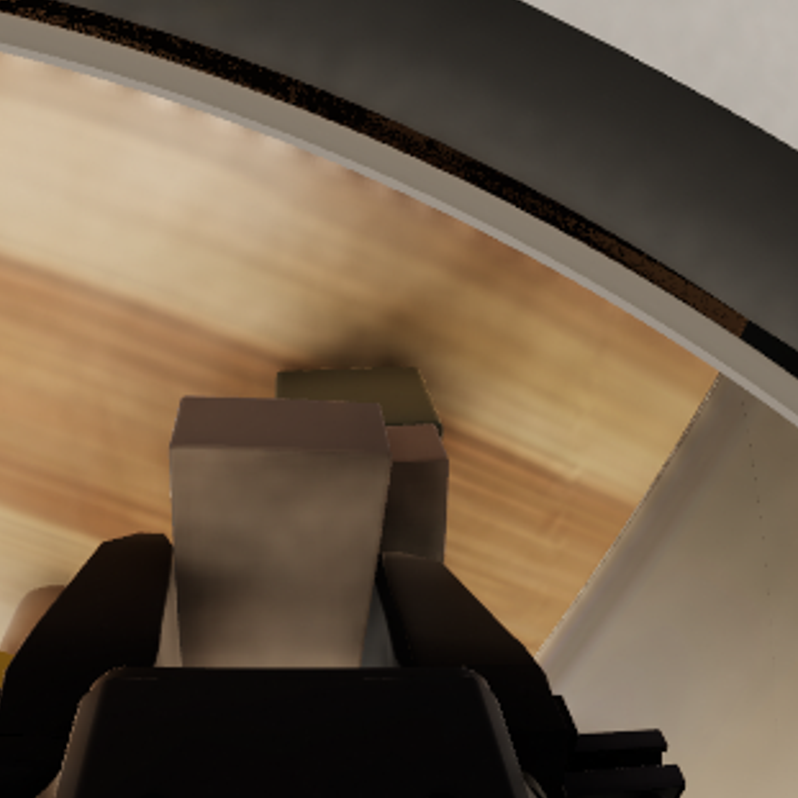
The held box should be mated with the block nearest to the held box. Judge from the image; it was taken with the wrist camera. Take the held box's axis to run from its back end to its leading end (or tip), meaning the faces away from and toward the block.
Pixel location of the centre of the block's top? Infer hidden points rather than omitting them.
[360, 543]
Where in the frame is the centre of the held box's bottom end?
[273, 561]
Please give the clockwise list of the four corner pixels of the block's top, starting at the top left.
[264, 467], [452, 458], [443, 609], [277, 618]
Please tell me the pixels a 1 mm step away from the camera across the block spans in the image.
5.0
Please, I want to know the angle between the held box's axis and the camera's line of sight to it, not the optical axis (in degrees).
39°
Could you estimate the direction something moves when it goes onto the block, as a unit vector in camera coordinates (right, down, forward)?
[-0.01, -0.53, 0.85]
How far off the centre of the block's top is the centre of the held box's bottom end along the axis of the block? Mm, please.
3.6 mm
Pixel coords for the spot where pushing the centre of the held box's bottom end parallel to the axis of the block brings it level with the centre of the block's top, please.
[273, 549]
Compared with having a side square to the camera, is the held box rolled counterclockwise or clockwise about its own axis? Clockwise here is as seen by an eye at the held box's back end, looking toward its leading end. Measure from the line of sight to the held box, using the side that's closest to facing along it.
Clockwise
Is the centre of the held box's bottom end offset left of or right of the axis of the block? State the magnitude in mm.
Left, 14.5 mm
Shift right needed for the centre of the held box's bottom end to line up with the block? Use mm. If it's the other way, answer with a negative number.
14.5
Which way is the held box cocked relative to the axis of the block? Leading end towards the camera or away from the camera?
Towards
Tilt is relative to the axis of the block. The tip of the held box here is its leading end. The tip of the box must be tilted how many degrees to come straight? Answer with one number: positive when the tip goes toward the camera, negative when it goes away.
-5°
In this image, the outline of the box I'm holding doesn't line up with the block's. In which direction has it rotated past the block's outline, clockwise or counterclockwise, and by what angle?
Clockwise, 6°.
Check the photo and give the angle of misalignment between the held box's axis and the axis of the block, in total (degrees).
5°
